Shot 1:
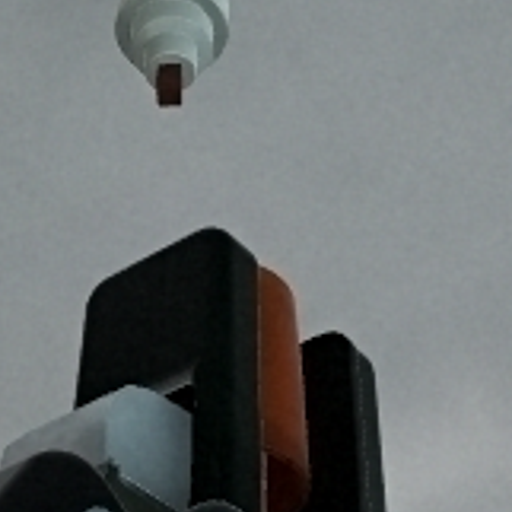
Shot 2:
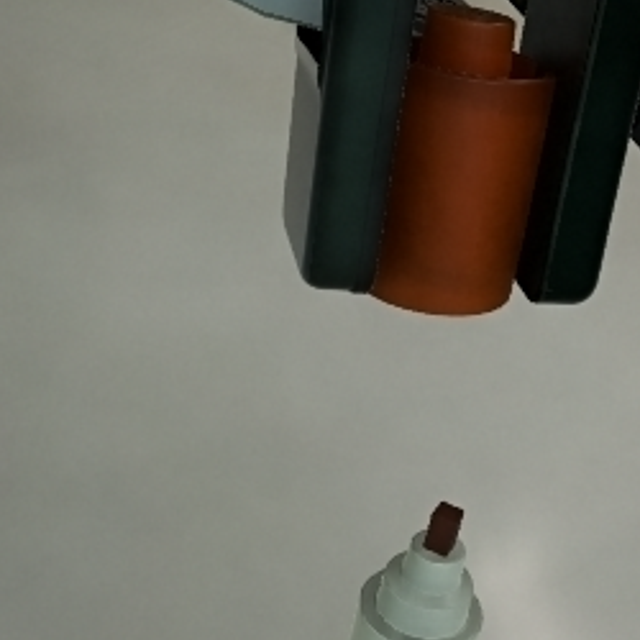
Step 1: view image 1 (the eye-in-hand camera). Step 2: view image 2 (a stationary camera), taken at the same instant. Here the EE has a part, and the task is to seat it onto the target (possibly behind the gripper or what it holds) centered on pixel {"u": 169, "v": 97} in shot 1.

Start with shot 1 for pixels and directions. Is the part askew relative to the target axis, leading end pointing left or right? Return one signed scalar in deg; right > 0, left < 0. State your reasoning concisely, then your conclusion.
Leading end at (223, 304)
10 mm back along its center line: (222, 370)
If it were straight, that would be at (224, 365)
The difference has a component of 1.5 px left
At about 8.35 px/mm, that's 1.5 / 8.35 = 0.2 mm
Its rear end leans asin(0.2 / 10) = 1° that way, so its leading end points right
Answer: +1
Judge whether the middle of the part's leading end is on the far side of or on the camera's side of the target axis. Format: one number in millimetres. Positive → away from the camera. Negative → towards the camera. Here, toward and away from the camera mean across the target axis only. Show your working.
Shot 1: leading end at (223, 304), target at (169, 97)
Shot 2: leading end at (432, 283), target at (448, 511)
Let g be the gap along the axis, d the offset away from shot 1's camera, and s the offset to the right in shot 1
s ≈ 7.6 mm
In shot 1 it looks 25.7 mm out along the axis: 0.6 g + 0.8 d - 0.03 s = 25.7
In shot 2 it looks -8.9 mm across the axis (right is positive): -0.96 d - 0.29 s = -8.9
Solving: g = 33.9 mm, d = 7.0 mm
Answer: +7.0
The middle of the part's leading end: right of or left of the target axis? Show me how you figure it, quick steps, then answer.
Leading end at (223, 304), target at (169, 97)
Gap along the axis ≈ 34.0 mm
Pushed straight on, it lands at (220, 136)
Its miss has a component of 51.9 px right
Scale that way ≈ 6.81 px/mm
Offset = 51.9 / 6.81 = 7.6 mm
Answer: Right
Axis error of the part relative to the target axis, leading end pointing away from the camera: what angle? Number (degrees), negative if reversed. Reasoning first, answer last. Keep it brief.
Leading end at (223, 304)
10 mm back along its center line: (222, 370)
If it were straight, that would be at (224, 365)
The difference has a component of 5.5 px away from the camera
At about 5.74 px/mm, that's 5.5 / 5.74 = 1.0 mm
Its rear end leans asin(1.0 / 10) = 6° that way, so its leading end points towards the camera
Answer: -6
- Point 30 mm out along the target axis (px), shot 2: (503, 316)
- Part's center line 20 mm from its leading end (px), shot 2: (457, 111)
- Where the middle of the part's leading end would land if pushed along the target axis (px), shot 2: (375, 516)
